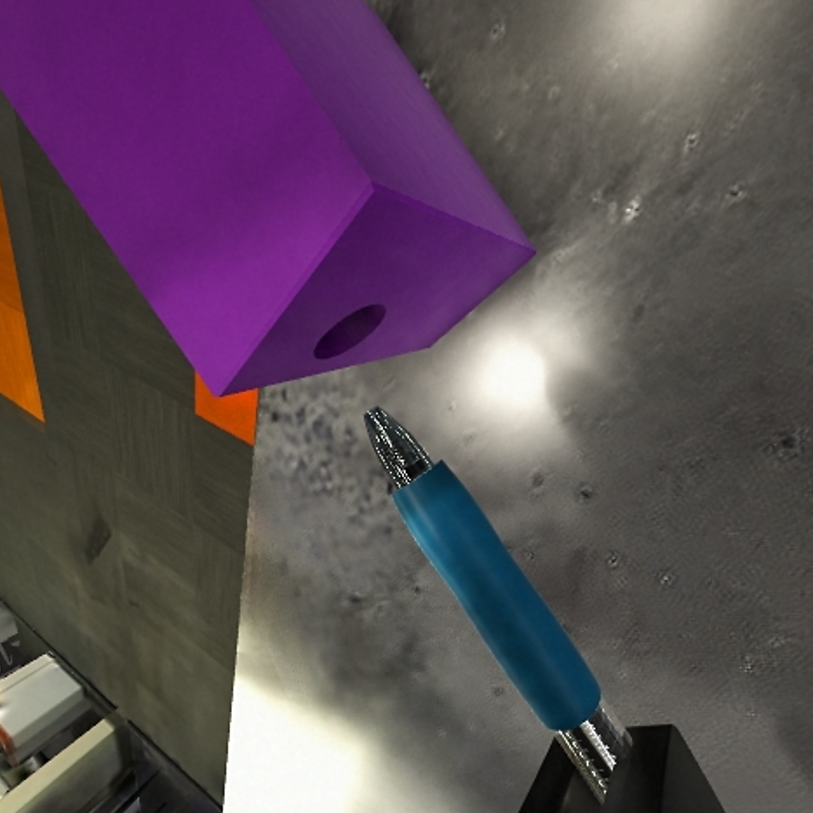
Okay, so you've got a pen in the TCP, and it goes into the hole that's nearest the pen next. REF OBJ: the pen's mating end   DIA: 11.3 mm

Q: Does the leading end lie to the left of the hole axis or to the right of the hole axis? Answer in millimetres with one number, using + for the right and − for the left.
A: -4
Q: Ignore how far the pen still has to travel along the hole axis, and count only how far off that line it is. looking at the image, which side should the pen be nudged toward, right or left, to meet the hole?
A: right
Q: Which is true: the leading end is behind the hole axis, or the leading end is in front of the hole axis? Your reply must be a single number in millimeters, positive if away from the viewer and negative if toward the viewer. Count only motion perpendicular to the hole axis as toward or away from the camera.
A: -2
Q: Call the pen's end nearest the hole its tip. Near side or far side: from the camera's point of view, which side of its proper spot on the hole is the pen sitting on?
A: Near side
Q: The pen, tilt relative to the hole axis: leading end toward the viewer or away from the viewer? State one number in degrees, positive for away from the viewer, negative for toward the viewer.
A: 1
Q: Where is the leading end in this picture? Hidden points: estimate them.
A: (370, 411)
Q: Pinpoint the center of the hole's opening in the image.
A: (350, 333)
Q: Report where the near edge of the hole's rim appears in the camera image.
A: (342, 318)
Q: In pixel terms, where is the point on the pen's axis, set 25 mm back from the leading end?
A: (463, 545)
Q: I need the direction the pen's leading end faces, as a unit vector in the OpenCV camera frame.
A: [-0.56, -0.83, -0.01]
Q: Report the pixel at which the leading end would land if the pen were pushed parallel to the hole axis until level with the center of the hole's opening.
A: (325, 344)
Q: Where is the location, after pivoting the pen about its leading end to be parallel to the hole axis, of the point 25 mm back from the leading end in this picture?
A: (462, 545)
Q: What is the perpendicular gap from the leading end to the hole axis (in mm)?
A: 5
